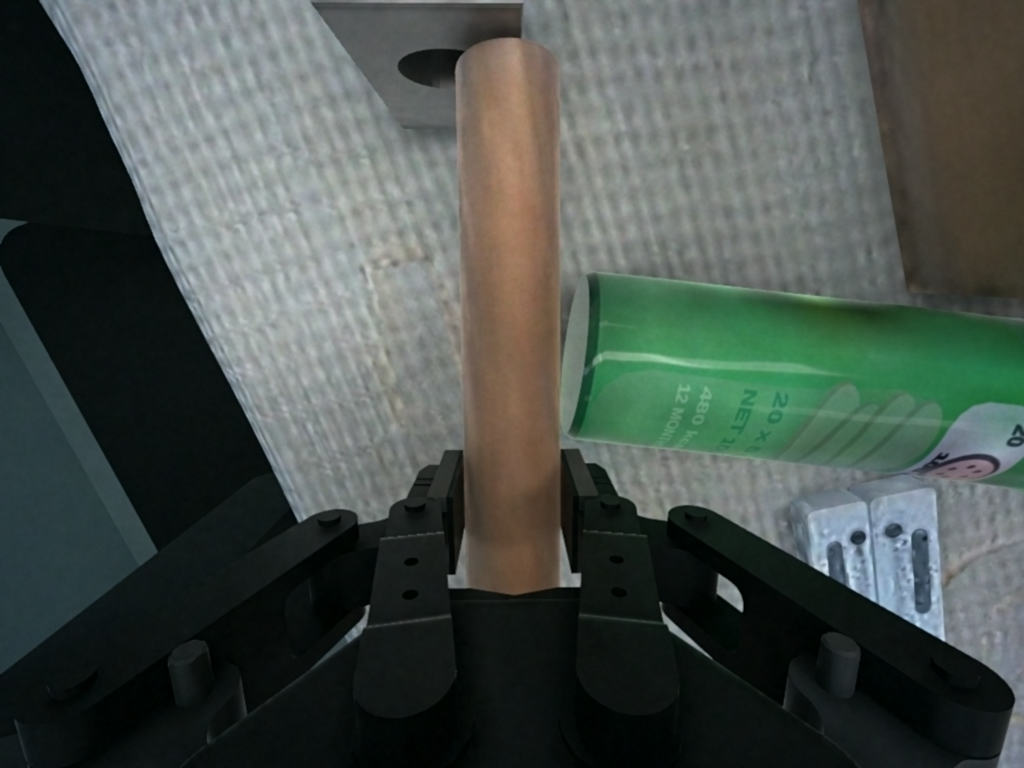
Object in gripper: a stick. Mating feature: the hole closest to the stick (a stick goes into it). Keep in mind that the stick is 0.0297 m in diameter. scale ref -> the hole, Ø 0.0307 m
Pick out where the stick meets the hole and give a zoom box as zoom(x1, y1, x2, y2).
zoom(220, 0, 810, 590)
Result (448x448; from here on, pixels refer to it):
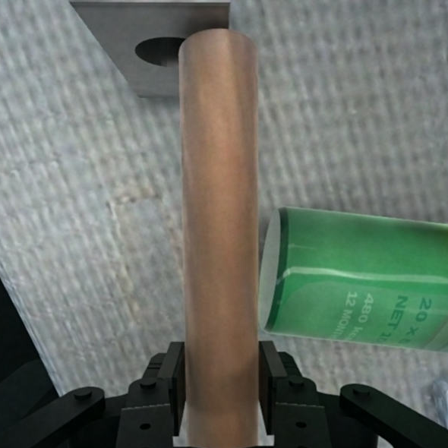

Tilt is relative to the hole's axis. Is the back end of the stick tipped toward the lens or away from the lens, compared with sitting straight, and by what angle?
Toward the lens, 7°

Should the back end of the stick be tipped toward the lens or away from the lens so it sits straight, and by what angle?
Away from the lens, 7°

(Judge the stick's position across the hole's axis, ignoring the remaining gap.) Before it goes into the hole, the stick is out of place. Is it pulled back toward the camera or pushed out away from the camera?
Pulled back

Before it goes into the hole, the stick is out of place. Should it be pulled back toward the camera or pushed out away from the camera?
Pushed out

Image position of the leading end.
[218, 49]

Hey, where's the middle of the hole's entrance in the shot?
[173, 53]

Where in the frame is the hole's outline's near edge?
[170, 36]

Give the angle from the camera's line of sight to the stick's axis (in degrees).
62

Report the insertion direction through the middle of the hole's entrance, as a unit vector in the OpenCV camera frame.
[0.00, -0.98, -0.22]

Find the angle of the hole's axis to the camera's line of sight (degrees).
70

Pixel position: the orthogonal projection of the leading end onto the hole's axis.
[173, 62]

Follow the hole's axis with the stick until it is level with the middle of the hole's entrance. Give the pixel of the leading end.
[218, 40]
